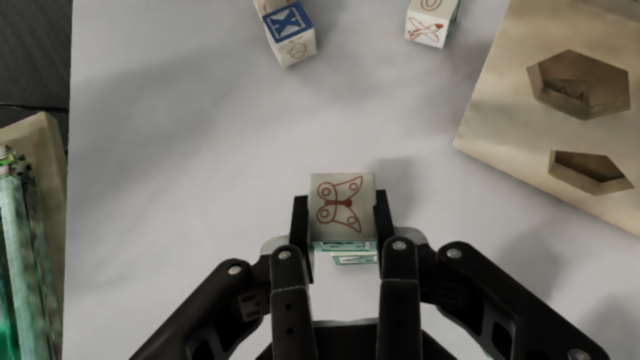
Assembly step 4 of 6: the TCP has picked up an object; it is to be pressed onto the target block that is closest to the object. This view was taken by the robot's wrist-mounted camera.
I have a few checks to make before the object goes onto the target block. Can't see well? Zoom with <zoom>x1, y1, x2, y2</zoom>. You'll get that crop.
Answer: <zoom>290, 170, 420, 300</zoom>
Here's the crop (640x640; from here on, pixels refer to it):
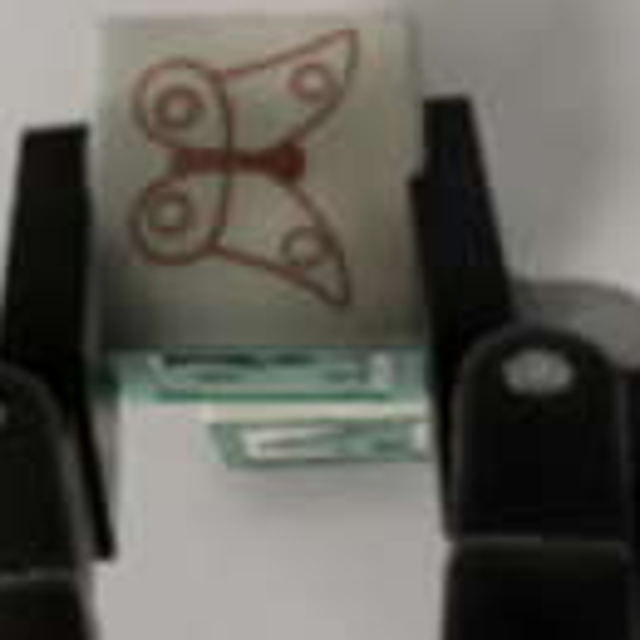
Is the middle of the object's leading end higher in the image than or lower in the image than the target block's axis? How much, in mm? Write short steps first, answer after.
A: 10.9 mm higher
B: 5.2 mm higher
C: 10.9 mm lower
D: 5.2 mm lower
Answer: Lower end at (272, 254), target block at (323, 291)
Gap along the axis ≈ 35.2 mm
Pushed straight on, it lands at (291, 335)
Its miss has a component of 43.6 px toward the bottom of the picture
Scale that way ≈ 8.38 px/mm
Offset = 43.6 / 8.38 = 5.2 mm
Final answer: D
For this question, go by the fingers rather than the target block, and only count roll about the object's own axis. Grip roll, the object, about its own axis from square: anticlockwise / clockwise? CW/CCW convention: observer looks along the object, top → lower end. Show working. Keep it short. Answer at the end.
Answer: Across its lower end, its midline runs from (126, 256) to (421, 252)
Square in the fingers, that would run from (126, 266) to (420, 242)
So it's rolled about 4° clockwise
Final answer: clockwise
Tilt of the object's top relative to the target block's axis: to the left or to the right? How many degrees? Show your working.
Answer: Lower end at (272, 254)
30 mm back along its center line: (256, 174)
If it were straight, that would be at (251, 163)
The difference has a component of 4.8 px to the right
At about 11.41 px/mm, that's 4.8 / 11.41 = 0.4 mm
Its top leans asin(0.4 / 30) = 1° that way, so its lower end points to the left
Final answer: 1 degree right
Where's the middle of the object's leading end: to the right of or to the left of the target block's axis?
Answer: left
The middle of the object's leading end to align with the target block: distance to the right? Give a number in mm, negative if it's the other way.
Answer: 3.9
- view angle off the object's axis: 14 degrees
